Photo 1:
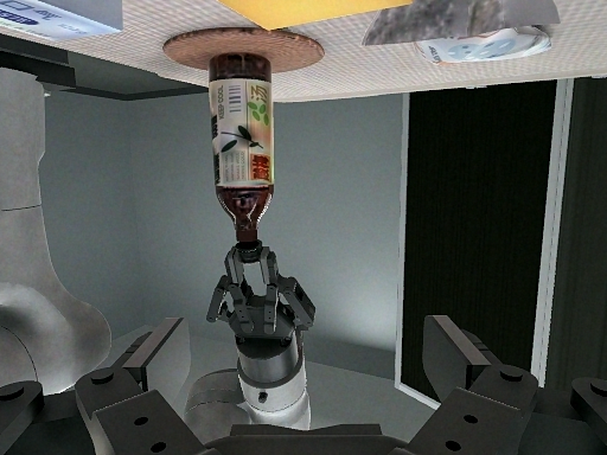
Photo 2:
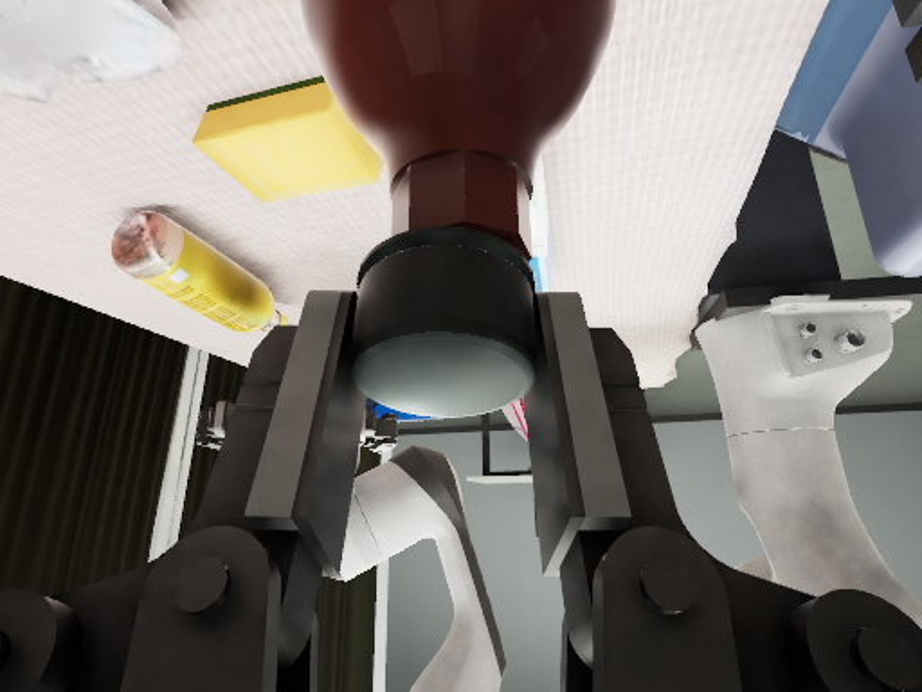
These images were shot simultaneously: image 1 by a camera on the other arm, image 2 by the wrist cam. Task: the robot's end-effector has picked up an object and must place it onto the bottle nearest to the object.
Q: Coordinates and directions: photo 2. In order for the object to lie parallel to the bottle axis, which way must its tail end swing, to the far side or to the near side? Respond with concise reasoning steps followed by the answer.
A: Leading end at [446, 288]
10 mm back along its center line: [444, 338]
If it were straight, that would be at [446, 345]
The difference has a component of 4.4 px to the near side
At about 1.91 px/mm, that's 4.4 / 1.91 = 2.3 mm
Its tail end leans asin(2.3 / 10) = 13° that way, so its leading end points to the far side
=> Far side
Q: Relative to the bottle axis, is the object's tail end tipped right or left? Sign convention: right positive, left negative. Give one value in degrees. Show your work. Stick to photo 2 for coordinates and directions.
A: Leading end at [446, 288]
10 mm back along its center line: [444, 338]
If it were straight, that would be at [446, 345]
The difference has a component of 1.3 px left
At about 6.2 px/mm, that's 1.3 / 6.2 = 0.2 mm
Its tail end leans asin(0.2 / 10) = 1° that way, so its leading end points right
=> -1
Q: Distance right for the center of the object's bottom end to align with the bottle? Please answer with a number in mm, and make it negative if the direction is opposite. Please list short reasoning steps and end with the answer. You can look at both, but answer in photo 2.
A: Leading end at [446, 288], bottle at [461, 258]
Gap along the axis ≈ 4.7 mm
Pushed straight on, it lands at [446, 263]
Its miss has a component of 15.6 px left
Scale that way ≈ 5.87 px/mm
Offset = 15.6 / 5.87 = 2.7 mm
=> 2.7
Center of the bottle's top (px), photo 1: [246, 239]
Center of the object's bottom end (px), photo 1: [248, 244]
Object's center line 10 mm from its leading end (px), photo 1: [250, 252]
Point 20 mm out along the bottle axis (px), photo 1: [247, 257]
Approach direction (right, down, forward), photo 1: [-0.01, -0.99, -0.17]
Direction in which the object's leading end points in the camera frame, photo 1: [-0.07, -0.92, -0.38]
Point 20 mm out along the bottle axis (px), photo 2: [463, 373]
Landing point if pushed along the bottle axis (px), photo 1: [248, 240]
